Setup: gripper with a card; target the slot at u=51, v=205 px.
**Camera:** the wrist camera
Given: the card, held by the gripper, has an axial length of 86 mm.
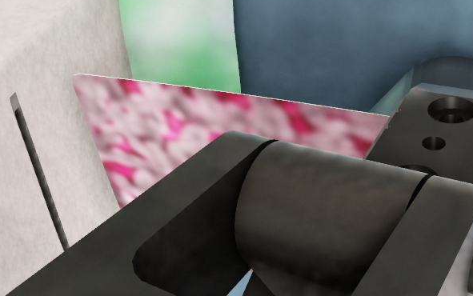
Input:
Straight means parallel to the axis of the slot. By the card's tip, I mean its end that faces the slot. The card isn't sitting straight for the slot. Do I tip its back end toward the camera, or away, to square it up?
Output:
Away
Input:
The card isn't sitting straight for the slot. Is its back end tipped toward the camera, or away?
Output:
Toward
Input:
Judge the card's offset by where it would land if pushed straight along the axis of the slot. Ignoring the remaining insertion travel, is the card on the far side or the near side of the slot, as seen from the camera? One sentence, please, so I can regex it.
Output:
It is on the far side.
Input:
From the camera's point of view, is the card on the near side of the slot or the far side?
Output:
The far side.
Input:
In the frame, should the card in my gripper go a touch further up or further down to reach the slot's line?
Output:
down
